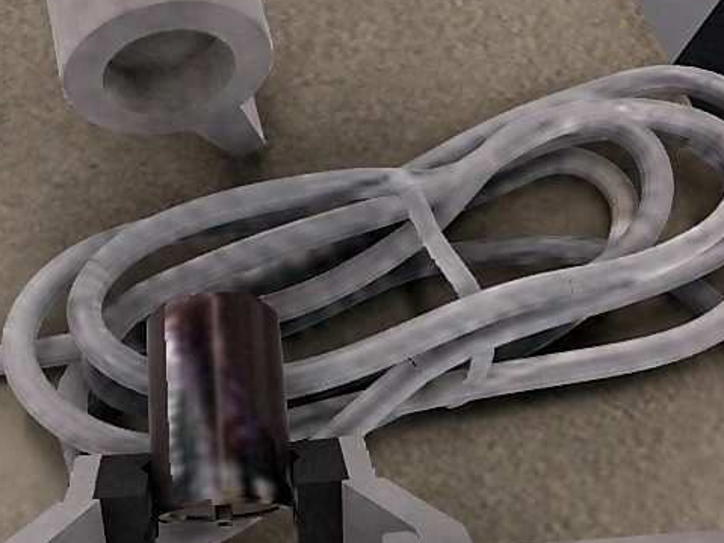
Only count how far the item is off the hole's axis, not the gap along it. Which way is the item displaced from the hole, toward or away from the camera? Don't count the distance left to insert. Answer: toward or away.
away
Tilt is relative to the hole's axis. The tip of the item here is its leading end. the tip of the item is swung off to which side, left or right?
right
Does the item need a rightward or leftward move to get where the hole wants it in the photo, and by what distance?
Rightward, 2.0 mm
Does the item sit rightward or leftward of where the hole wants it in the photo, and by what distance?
Leftward, 2.0 mm
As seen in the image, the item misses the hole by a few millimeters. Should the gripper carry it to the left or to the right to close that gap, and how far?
To the right, 2.0 mm
